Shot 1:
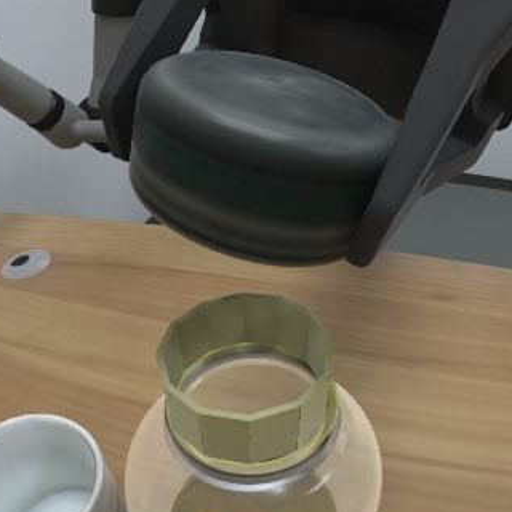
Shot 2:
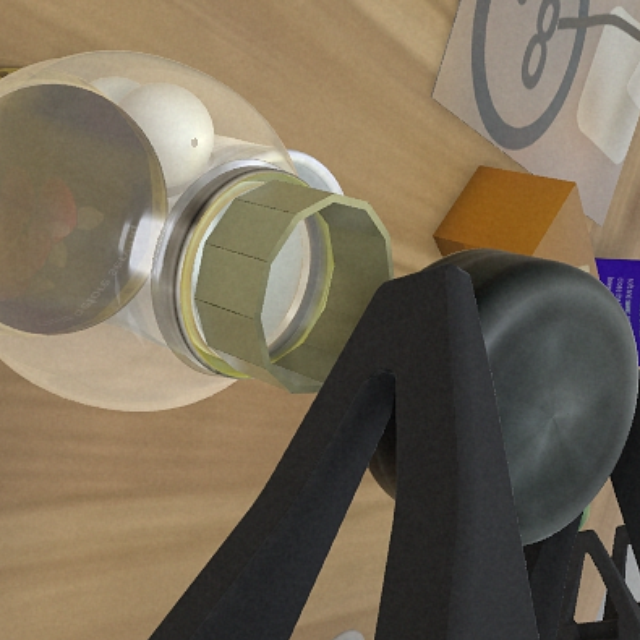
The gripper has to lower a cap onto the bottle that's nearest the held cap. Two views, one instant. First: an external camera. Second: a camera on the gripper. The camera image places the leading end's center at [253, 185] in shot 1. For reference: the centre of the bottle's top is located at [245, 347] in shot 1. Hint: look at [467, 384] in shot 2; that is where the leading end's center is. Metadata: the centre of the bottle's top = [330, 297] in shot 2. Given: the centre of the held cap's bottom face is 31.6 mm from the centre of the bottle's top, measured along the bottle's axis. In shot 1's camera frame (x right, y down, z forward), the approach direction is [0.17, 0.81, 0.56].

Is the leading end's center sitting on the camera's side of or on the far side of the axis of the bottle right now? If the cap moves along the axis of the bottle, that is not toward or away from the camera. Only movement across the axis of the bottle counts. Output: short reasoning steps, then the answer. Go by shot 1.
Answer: Shot 1: leading end at [253, 185], bottle at [245, 347]
Shot 2: leading end at [467, 384], bottle at [330, 297]
Let g be the gap along the axis, d the offset away from shot 1's camera, and s the offset to the right in shot 1
s ≈ 3.4 mm
In shot 1 it looks 26.6 mm out along the axis: 0.72 g + 0.7 d - 0.02 s = 26.6
In shot 2 it looks 6.5 mm across the axis (down is positive): 0.94 d + 0.35 s = 6.5
Solving: g = 31.5 mm, d = 5.6 mm
Answer: far side

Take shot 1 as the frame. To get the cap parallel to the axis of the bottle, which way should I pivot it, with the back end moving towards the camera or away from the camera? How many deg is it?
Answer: away, 7 deg
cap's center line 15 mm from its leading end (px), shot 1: [274, 103]
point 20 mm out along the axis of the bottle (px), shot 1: [239, 263]
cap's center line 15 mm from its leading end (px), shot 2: [536, 410]
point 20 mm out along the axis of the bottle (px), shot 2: [423, 326]
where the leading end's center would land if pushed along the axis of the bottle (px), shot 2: [315, 332]
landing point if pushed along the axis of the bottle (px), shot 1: [261, 327]

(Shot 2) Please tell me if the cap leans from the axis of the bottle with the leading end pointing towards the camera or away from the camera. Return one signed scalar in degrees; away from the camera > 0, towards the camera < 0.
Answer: 18

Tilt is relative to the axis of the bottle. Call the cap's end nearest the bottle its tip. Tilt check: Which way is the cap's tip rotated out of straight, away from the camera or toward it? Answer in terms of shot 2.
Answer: The tip is rotated 18° away from the camera.
